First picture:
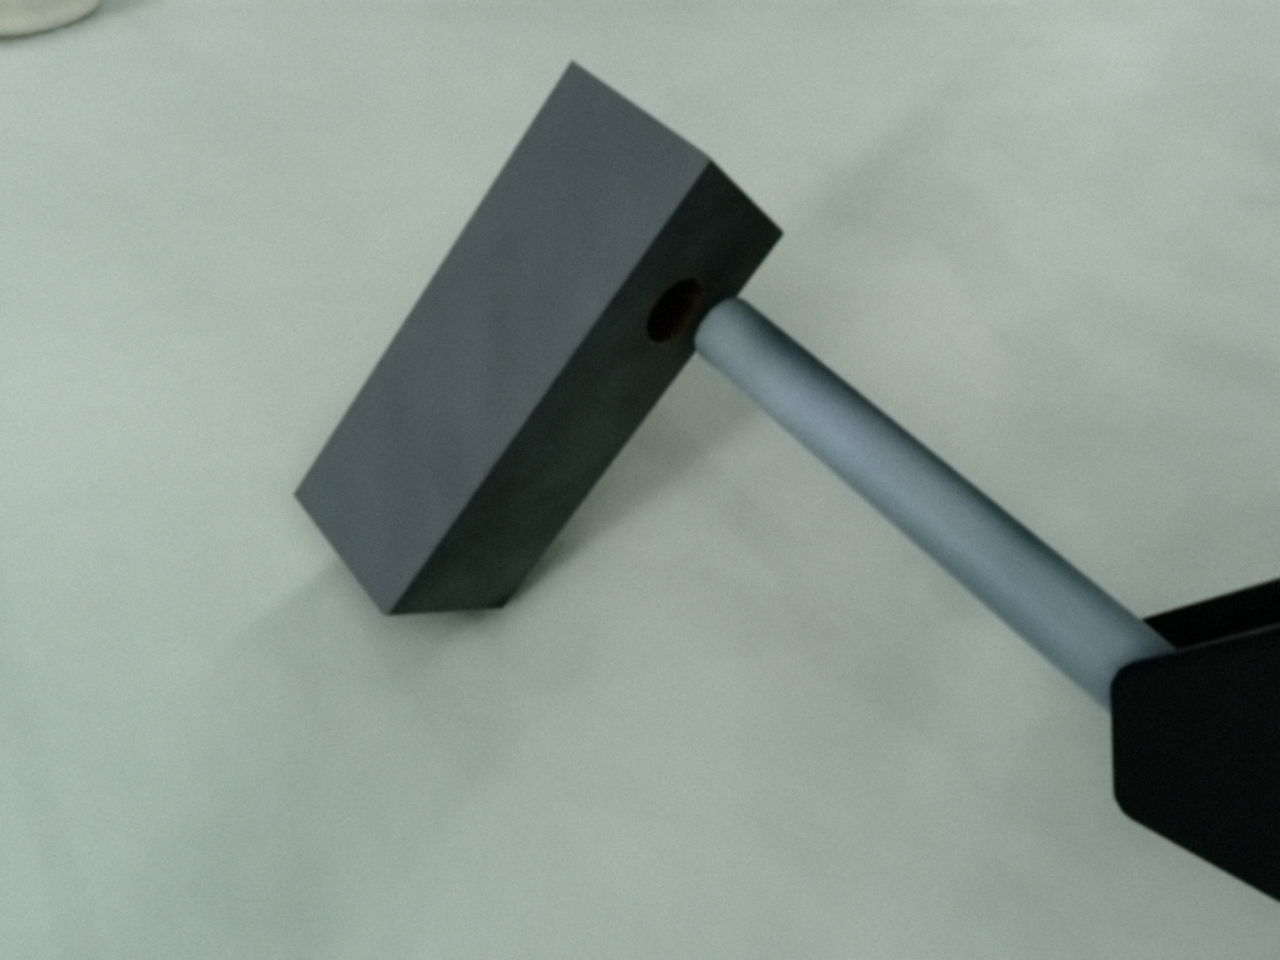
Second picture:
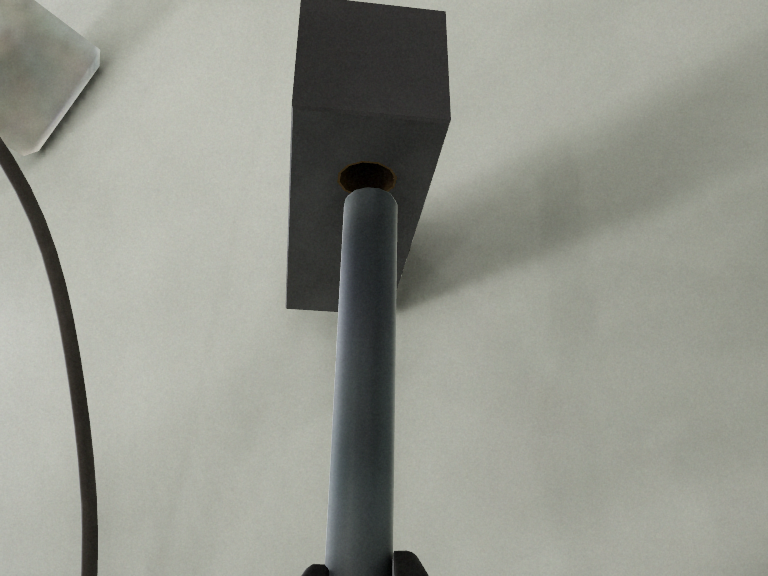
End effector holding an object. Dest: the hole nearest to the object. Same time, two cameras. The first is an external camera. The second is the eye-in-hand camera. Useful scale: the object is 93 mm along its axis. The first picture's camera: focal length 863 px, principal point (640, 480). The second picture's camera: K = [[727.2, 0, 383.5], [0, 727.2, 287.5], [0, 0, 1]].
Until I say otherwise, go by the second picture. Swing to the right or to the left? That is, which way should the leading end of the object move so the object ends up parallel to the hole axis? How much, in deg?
1 degree left
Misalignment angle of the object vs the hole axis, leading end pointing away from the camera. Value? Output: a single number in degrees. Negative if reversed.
-1
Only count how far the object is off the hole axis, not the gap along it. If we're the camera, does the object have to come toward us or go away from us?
away from us
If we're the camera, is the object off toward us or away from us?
toward us
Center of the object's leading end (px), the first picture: (717, 323)
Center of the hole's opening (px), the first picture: (675, 311)
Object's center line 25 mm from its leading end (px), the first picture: (851, 436)
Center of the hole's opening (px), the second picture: (367, 179)
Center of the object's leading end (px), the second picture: (370, 199)
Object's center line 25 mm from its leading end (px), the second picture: (366, 322)
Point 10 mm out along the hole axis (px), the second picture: (366, 223)
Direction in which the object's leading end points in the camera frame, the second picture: [0.02, -0.89, 0.46]
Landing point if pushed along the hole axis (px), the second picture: (371, 172)
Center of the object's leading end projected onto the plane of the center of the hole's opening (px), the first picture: (686, 298)
